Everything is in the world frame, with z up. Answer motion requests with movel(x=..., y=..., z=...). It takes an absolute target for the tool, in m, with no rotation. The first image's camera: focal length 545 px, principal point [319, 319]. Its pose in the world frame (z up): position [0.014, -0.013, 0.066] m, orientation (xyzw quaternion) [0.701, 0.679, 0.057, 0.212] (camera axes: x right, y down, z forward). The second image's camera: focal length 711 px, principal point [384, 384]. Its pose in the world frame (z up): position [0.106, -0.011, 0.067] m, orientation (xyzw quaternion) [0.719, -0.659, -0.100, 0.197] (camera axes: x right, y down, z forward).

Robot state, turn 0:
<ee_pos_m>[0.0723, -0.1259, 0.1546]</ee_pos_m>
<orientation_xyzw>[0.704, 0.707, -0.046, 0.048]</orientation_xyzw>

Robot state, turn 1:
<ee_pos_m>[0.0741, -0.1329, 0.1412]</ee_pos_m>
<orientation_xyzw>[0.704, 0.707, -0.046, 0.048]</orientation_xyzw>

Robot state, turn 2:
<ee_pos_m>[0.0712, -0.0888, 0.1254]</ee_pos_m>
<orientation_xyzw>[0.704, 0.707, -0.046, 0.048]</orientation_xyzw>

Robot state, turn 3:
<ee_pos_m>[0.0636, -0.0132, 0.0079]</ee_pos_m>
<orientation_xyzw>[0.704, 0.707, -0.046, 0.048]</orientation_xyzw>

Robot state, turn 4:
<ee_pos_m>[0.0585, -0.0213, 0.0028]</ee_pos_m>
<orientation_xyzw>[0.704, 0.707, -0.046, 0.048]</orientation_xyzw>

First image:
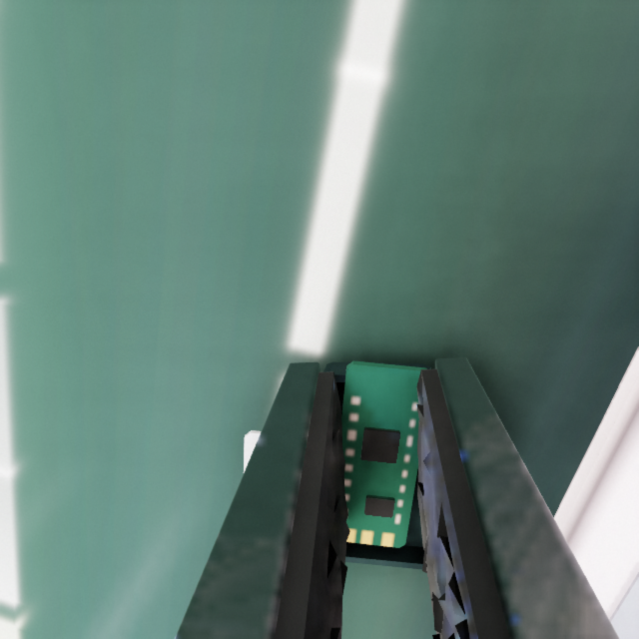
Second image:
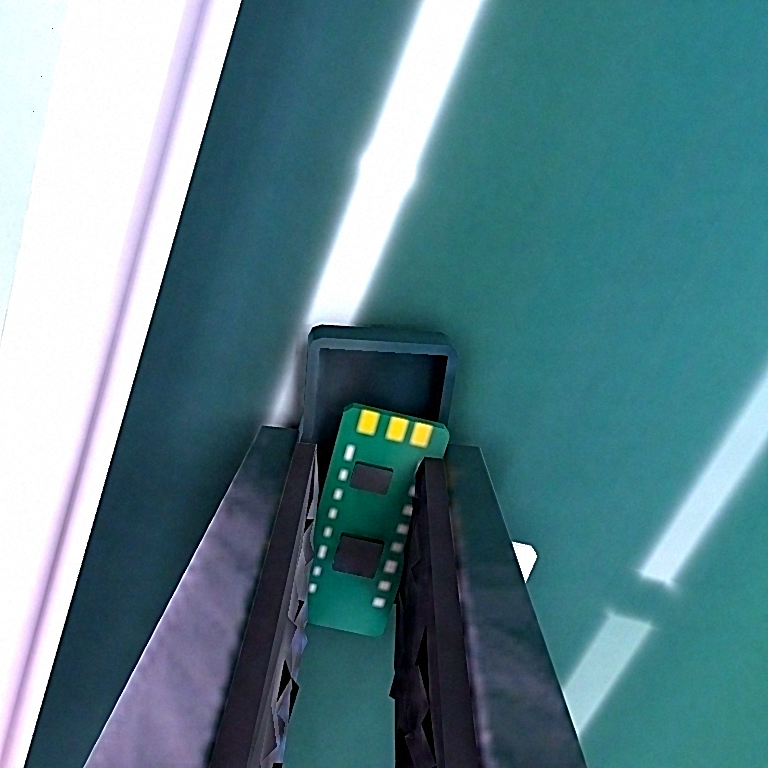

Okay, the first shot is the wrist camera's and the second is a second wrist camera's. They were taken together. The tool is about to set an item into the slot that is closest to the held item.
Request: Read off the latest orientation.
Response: [0.704, 0.707, -0.046, 0.048]
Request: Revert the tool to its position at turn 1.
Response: movel(x=0.0741, y=-0.1329, z=0.1412)
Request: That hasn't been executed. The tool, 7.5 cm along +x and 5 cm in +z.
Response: movel(x=0.1335, y=-0.0213, z=0.0528)
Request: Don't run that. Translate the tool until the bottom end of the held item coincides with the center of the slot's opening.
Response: movel(x=0.0630, y=-0.0214, z=0.0015)
